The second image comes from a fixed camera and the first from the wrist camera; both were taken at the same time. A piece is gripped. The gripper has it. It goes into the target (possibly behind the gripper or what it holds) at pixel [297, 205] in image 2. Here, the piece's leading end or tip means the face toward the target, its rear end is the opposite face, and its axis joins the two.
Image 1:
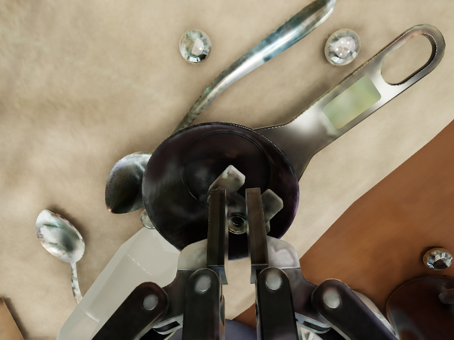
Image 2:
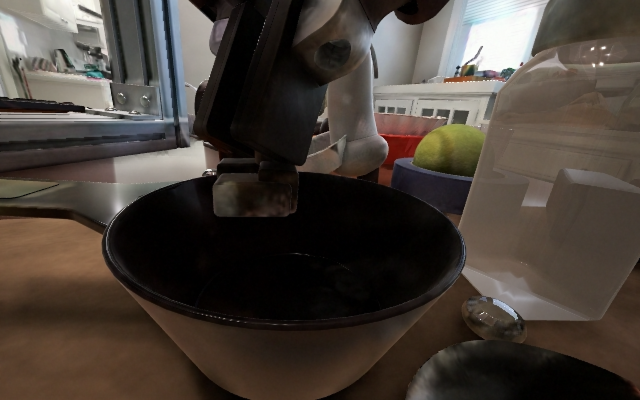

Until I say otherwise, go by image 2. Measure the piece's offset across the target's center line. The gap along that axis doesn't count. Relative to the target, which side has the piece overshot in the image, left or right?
Left

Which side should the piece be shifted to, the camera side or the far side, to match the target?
The camera side, 9.1 mm.

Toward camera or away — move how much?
9.1 mm toward the camera.

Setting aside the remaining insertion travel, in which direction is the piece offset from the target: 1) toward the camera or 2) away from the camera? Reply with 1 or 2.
2
